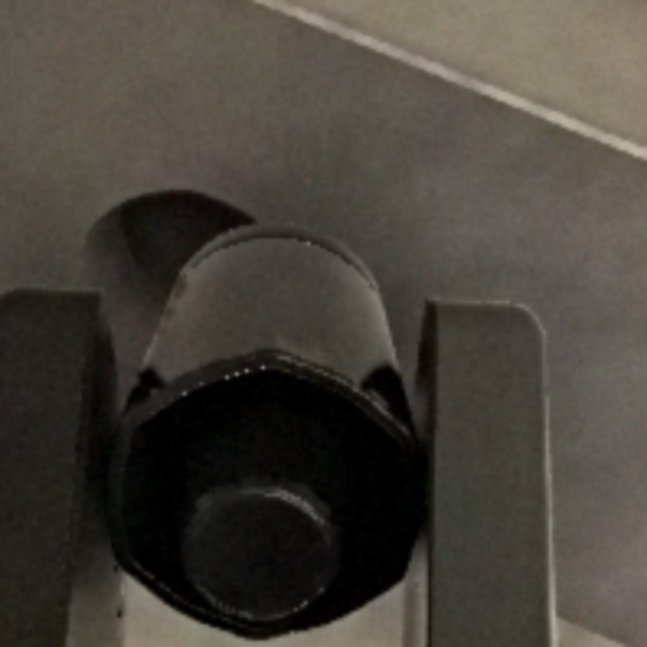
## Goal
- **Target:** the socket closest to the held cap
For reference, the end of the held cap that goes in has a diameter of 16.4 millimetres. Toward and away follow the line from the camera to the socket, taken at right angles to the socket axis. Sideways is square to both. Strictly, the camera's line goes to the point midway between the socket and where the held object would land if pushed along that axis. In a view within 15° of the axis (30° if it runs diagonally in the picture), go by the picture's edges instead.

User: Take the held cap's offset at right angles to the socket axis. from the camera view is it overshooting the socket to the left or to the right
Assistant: to the right

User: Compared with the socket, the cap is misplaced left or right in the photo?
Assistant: Right

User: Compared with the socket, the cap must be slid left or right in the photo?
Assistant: Left

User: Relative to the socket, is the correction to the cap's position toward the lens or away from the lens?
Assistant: Away from the lens

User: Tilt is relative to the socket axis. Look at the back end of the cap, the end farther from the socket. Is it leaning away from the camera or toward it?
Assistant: Toward it

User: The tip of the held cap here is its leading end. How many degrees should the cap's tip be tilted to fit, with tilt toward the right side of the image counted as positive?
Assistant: 9°

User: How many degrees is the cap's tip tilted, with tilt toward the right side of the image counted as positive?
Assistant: -9°
